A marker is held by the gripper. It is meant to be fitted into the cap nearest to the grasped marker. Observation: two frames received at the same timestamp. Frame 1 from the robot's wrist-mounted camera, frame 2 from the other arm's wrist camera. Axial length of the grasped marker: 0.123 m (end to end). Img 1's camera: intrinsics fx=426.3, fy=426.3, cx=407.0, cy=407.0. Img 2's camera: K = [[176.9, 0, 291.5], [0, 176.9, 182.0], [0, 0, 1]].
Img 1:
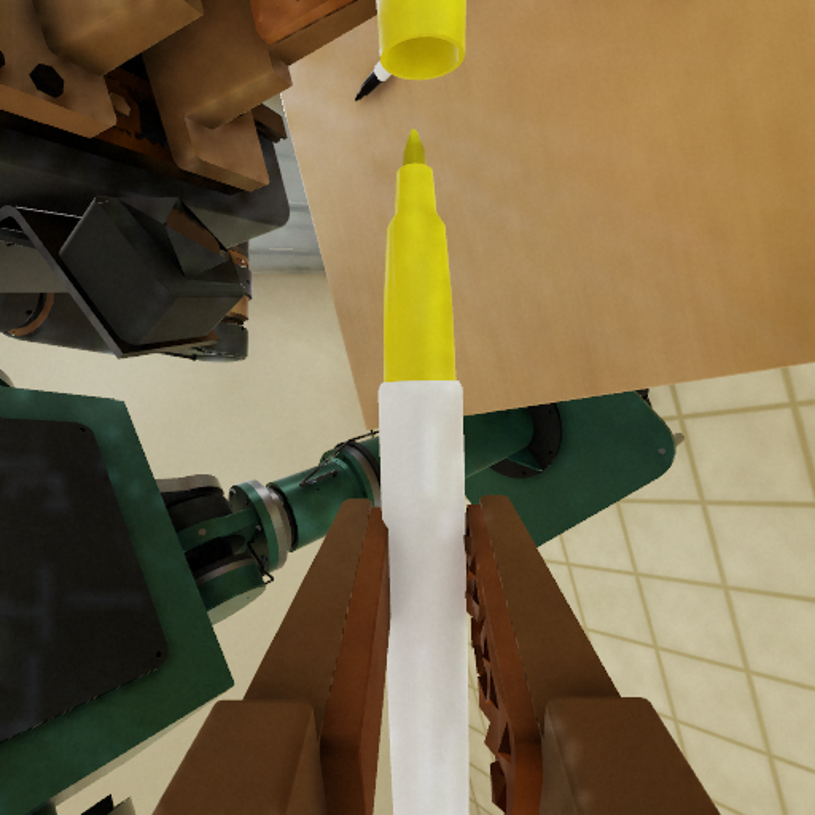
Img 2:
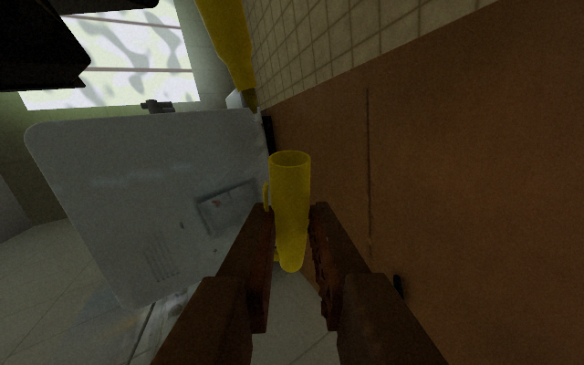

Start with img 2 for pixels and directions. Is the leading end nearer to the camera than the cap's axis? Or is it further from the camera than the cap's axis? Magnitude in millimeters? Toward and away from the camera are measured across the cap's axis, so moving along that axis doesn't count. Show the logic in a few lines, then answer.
Img 2: leading end at (255, 113), cap at (289, 158)
Img 1: leading end at (413, 131), cap at (422, 58)
Let g be the gap along the axis, d the offset away from img 2's camera, and s the offset to the right in img 2
s ≈ -9.0 mm
In img 2 it looks 12.3 mm out along the axis: 0.92 g + 0.4 d + 0.04 s = 12.3
In img 1 it looks -1.5 mm across the axis (right is positive): 0.94 d + 0.34 s = -1.5
Solving: g = 13.0 mm, d = 1.7 mm
Answer: 1.7 mm further
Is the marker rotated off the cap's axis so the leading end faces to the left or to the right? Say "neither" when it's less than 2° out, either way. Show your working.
Leading end at (255, 113)
20 mm back along its center line: (225, 20)
If it were straight, that would be at (244, 15)
The difference has a component of 21.0 px to the left
At about 4.69 px/mm, that's 21.0 / 4.69 = 4.5 mm
Its rear end leans asin(4.5 / 20) = 13° that way, so its leading end points to the right
Answer: Right
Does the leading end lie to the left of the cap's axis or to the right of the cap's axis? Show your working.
Leading end at (255, 113), cap at (289, 158)
Gap along the axis ≈ 13.0 mm
Pushed straight in, it lands at (260, 157)
Its miss has a component of 29.1 px to the left
Scale that way ≈ 3.23 px/mm
Offset = 29.1 / 3.23 = 9.0 mm
Answer: Left
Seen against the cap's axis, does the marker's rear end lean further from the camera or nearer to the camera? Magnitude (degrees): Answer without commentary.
5° further
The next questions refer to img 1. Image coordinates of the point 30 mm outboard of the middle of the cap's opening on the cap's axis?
(427, 261)
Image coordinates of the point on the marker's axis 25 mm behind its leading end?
(418, 306)
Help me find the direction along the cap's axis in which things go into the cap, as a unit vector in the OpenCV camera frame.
[-0.04, -0.97, -0.24]
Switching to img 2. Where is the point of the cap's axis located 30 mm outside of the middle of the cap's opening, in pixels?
(287, 32)
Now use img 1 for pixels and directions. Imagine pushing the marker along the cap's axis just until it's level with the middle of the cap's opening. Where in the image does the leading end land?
(410, 23)
